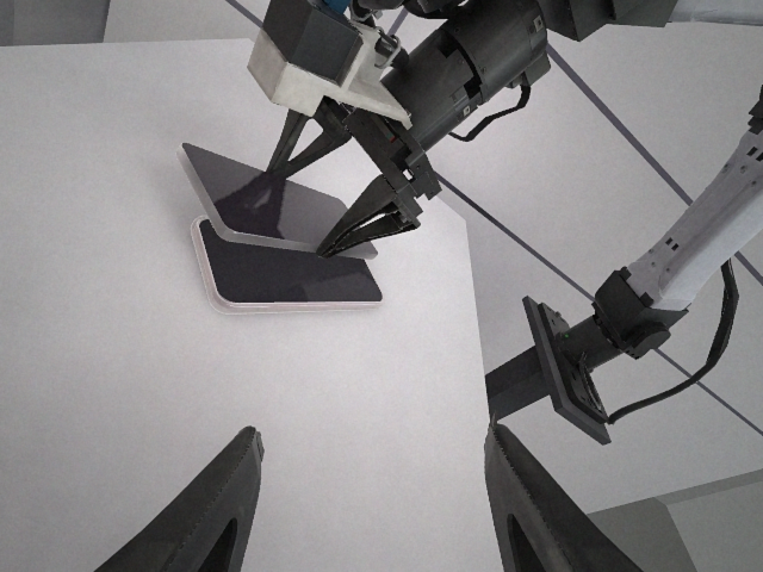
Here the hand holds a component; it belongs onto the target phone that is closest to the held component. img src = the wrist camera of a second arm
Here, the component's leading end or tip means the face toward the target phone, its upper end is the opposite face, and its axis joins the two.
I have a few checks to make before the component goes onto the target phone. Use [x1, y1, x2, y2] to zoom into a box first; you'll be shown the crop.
[110, 50, 450, 390]
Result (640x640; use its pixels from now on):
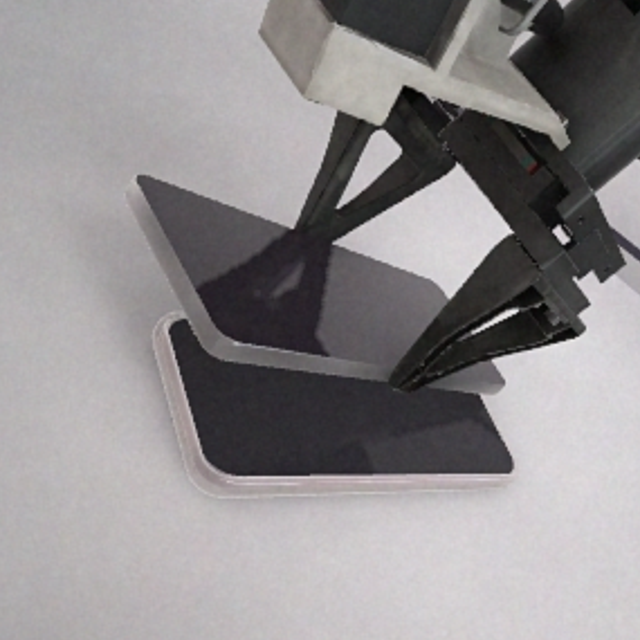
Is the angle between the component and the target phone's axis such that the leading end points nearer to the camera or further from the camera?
Nearer
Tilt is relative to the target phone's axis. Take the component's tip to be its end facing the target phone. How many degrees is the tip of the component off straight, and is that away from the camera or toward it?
8.1°, toward the camera
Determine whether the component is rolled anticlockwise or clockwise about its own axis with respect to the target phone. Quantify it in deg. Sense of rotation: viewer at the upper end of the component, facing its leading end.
9.1° anticlockwise
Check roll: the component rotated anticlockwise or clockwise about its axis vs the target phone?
Anticlockwise
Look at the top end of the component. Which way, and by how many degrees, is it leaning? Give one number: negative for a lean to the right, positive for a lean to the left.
-5.4°
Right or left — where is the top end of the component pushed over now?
It is pushed over to the right.
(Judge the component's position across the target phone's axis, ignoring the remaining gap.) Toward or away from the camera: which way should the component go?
Toward the camera
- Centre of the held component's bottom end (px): (349, 316)
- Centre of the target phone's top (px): (367, 405)
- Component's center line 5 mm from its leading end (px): (357, 307)
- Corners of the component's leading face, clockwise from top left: (115, 187), (426, 292), (498, 397), (206, 360)
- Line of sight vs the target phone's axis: 52.2°
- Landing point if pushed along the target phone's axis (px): (330, 344)
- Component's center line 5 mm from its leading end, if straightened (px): (355, 307)
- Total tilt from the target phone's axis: 9.8°
